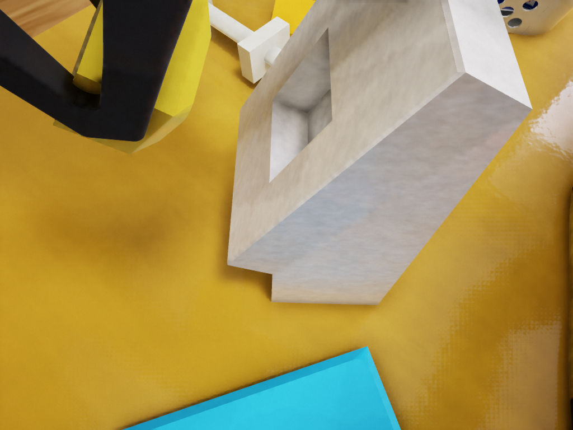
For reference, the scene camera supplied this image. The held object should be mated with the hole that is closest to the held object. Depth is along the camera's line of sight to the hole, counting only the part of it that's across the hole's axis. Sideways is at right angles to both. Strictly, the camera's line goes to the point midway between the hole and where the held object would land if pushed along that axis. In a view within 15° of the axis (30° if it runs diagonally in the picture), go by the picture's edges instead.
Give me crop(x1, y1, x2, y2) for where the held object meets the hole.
crop(20, 0, 370, 350)
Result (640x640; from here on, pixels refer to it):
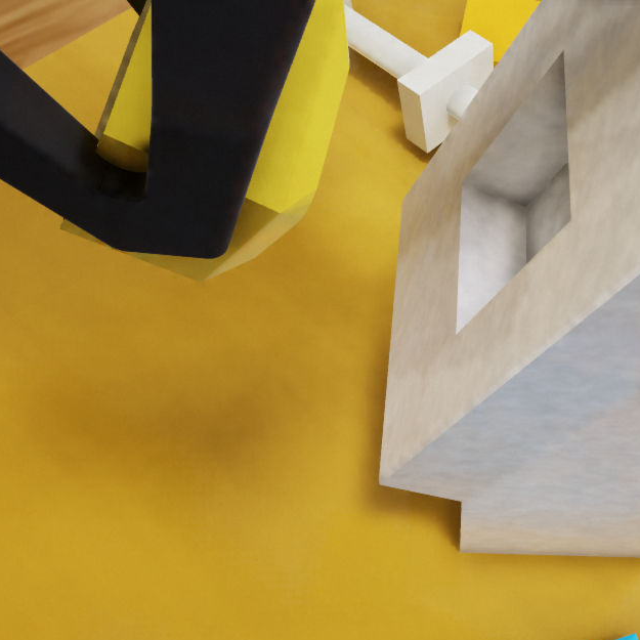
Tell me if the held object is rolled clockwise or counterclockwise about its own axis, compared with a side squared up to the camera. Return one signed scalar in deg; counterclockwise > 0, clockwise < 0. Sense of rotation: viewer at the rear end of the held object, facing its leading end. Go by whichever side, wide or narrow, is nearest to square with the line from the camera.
30
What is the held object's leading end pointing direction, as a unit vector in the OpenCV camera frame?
[0.80, 0.30, 0.52]
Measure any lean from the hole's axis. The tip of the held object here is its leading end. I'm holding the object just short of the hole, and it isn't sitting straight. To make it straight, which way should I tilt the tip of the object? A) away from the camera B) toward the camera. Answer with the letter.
B
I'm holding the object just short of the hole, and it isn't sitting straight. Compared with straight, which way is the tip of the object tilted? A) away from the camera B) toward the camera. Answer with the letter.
A
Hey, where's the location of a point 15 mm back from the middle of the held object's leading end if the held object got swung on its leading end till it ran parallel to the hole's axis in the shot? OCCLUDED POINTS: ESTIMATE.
(187, 121)
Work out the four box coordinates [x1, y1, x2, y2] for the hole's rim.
[456, 49, 571, 334]
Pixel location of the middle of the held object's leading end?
(296, 162)
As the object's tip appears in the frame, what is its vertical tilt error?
Tip tilted down
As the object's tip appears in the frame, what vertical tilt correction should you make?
Tip tilted up
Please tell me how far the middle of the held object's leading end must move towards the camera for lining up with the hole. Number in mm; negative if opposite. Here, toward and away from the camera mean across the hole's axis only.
-7
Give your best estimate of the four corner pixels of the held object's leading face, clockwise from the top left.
(361, 35), (312, 217), (240, 275), (285, 120)
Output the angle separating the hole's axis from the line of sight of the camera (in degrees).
68
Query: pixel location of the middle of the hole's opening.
(507, 197)
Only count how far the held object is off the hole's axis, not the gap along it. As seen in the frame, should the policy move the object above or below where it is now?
Above
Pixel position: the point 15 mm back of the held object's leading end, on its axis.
(191, 111)
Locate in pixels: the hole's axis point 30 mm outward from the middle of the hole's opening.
(336, 128)
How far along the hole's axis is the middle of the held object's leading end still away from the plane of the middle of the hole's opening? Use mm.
35 mm
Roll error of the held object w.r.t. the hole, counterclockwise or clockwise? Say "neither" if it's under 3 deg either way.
clockwise
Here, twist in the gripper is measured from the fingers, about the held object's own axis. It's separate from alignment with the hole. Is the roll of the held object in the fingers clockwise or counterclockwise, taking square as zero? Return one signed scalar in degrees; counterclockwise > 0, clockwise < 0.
-11
